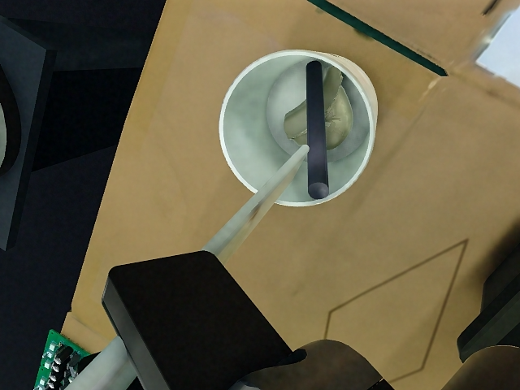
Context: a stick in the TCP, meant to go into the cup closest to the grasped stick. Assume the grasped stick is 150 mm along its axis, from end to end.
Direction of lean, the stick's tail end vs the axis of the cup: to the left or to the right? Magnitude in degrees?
Left, 1°
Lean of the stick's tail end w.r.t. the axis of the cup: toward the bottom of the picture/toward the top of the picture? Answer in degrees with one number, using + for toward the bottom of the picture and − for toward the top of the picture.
0
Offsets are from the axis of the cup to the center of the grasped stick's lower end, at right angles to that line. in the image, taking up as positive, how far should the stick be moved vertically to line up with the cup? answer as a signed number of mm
+10.2 mm
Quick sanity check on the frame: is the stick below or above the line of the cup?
Below
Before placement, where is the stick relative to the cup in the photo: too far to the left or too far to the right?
It's too far to the right.
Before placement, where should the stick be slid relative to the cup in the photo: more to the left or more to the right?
It should be slid more to the left.
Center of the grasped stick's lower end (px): (296, 163)
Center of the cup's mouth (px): (291, 133)
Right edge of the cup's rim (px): (370, 137)
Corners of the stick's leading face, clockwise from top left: (303, 143), (310, 147), (290, 182), (283, 178)
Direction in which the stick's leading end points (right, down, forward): [0.31, -0.33, 0.89]
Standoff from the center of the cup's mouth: 21.2 mm
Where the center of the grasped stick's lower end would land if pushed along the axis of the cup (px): (305, 153)
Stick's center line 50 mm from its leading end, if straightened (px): (267, 198)
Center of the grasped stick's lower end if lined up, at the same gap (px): (281, 141)
